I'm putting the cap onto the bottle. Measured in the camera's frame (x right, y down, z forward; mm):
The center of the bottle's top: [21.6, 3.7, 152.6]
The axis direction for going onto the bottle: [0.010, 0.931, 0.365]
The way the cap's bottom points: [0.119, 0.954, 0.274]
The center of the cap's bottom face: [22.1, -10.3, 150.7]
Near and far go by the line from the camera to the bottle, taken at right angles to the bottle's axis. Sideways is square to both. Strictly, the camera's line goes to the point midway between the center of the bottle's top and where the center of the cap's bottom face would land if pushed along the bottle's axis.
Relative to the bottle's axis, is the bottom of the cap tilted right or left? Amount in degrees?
Right, 7°
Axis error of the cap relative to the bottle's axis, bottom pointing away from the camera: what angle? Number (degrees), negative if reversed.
-4
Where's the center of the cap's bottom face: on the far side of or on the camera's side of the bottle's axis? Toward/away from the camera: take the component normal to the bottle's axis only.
Far side
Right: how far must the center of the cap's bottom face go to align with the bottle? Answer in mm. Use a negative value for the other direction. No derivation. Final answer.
-0.1
